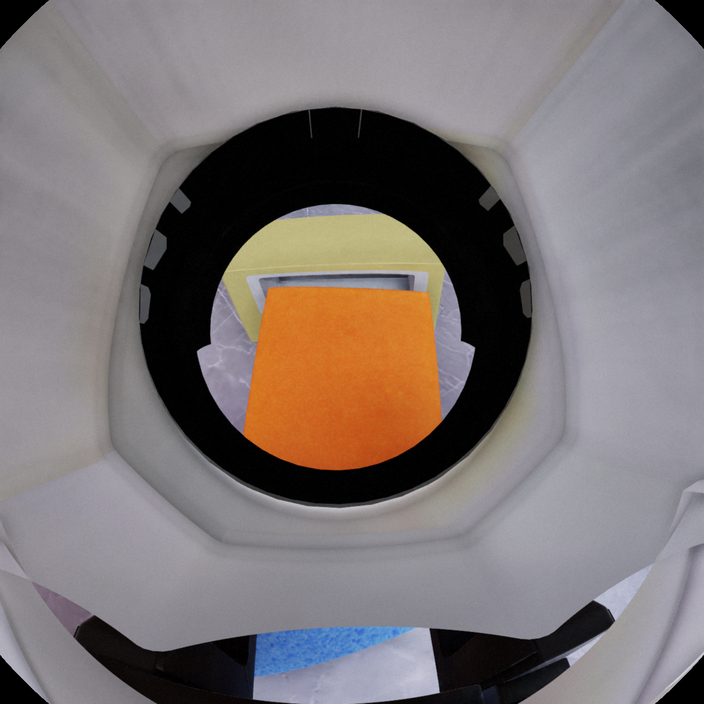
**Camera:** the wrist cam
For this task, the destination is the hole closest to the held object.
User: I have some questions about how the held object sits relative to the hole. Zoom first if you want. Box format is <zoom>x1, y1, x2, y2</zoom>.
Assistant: <zoom>240, 220, 530, 510</zoom>
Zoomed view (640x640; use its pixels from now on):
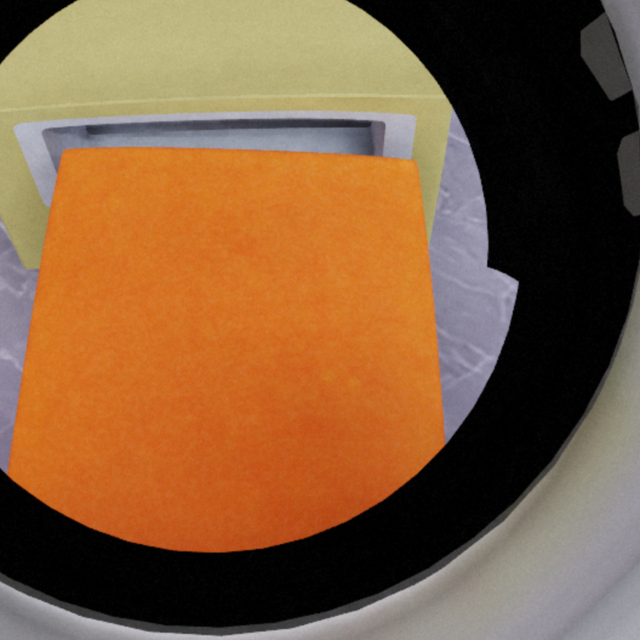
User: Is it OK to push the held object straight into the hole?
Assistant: No. Swing the held object's back end 2.2 degrees to the left and 7.8 degrees toward the viewer, pivoting on its leading end. Twist it 5.8 degrees anticlockwise, as seen from its back end. Shift the held object 0.60 cm to the left and 0.07 cm away from the viewer. Then slide it straight in.
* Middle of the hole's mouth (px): [212, 160]
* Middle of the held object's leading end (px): [240, 177]
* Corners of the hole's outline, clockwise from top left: [40, 128], [386, 117], [379, 196], [65, 200]
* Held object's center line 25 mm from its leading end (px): [235, 283]
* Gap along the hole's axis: 0.51 cm
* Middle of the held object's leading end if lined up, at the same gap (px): [210, 176]
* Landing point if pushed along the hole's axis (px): [241, 160]
